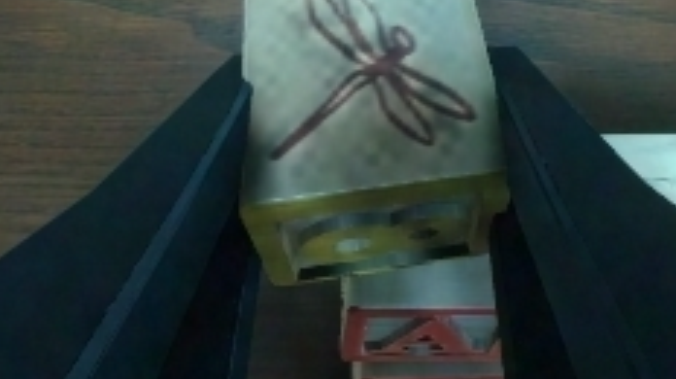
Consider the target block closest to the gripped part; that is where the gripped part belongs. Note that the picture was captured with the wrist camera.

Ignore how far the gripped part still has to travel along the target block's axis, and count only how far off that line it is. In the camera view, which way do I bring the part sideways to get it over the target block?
To the right
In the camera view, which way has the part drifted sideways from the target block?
To the left
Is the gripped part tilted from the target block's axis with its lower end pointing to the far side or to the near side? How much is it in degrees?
4° to the far side
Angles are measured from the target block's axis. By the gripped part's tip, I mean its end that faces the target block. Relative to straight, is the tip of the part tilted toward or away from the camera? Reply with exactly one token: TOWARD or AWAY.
AWAY
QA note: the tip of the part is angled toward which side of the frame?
Right
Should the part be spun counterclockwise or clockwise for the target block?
Clockwise
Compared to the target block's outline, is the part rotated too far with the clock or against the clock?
against
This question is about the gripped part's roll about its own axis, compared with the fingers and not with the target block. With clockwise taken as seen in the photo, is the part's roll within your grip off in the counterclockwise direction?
Yes
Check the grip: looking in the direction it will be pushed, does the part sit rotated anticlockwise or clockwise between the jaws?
It sits rotated anticlockwise between the jaws.
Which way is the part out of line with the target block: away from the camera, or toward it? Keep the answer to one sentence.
It is out of line toward the camera.
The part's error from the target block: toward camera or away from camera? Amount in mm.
Toward camera, 4.1 mm.
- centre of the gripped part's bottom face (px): (373, 158)
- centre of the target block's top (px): (439, 204)
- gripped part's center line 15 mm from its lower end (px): (370, 113)
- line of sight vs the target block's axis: 23°
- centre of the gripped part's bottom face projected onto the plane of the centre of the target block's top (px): (365, 206)
